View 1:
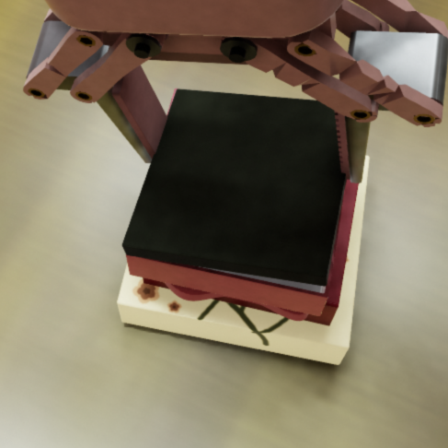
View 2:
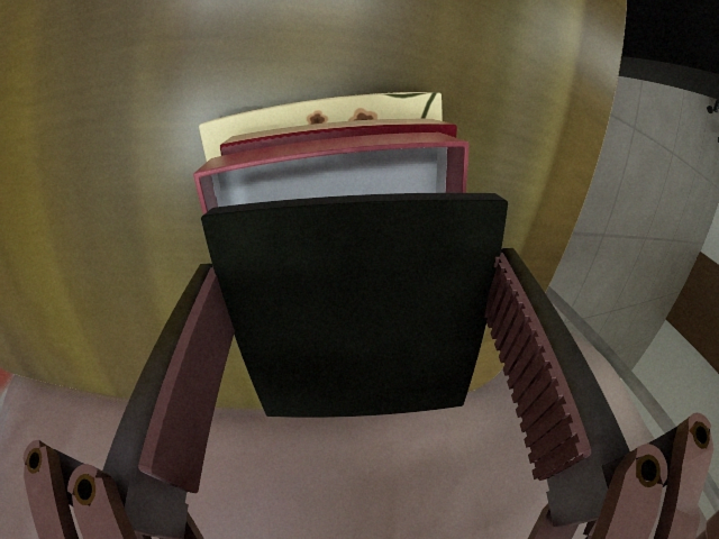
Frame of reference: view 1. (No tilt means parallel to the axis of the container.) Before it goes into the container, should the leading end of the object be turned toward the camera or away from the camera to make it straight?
away

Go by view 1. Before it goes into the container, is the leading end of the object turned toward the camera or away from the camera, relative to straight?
toward

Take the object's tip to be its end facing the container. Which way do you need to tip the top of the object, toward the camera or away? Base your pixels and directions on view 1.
toward

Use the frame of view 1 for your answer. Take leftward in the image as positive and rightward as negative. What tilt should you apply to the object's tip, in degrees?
9°

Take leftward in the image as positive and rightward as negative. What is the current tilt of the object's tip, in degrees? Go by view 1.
-9°

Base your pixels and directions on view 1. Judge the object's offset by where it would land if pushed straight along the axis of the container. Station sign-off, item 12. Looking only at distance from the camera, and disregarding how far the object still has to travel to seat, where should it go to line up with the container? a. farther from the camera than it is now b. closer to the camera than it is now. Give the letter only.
a

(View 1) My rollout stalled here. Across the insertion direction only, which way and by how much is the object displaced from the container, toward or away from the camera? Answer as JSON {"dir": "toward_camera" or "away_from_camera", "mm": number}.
{"dir": "toward_camera", "mm": 7.8}
